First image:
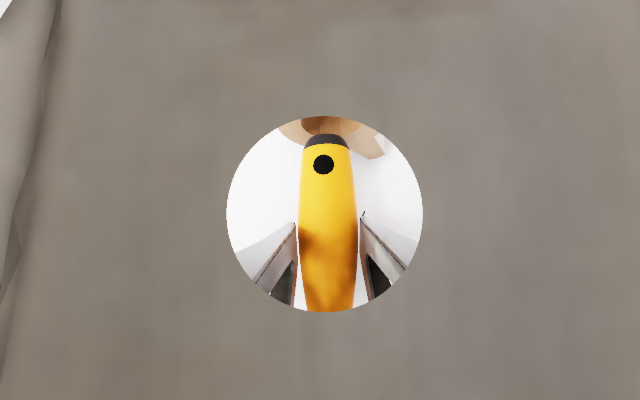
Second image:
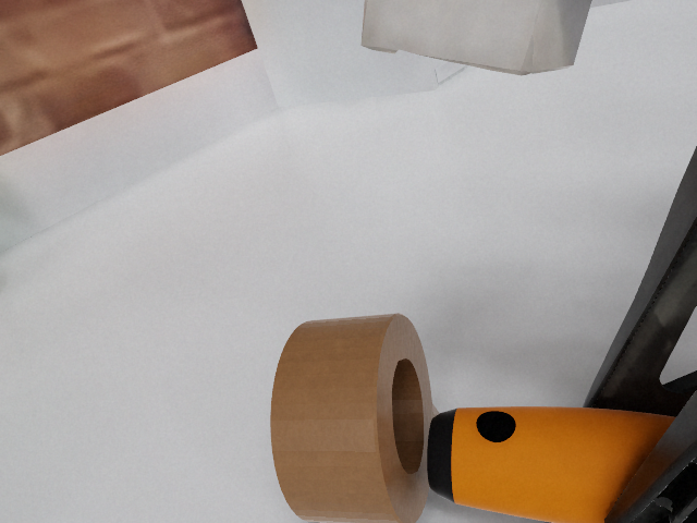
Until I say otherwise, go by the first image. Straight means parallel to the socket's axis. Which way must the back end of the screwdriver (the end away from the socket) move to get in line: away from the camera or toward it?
Toward it
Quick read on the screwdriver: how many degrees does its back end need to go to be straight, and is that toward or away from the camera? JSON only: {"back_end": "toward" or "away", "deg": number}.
{"back_end": "toward", "deg": 6}
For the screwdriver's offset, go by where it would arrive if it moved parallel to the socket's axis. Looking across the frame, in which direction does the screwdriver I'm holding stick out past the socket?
To the left.
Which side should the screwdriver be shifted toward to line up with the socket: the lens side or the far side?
the lens side
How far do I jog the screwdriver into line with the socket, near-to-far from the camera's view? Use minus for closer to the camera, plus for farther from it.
-10 mm
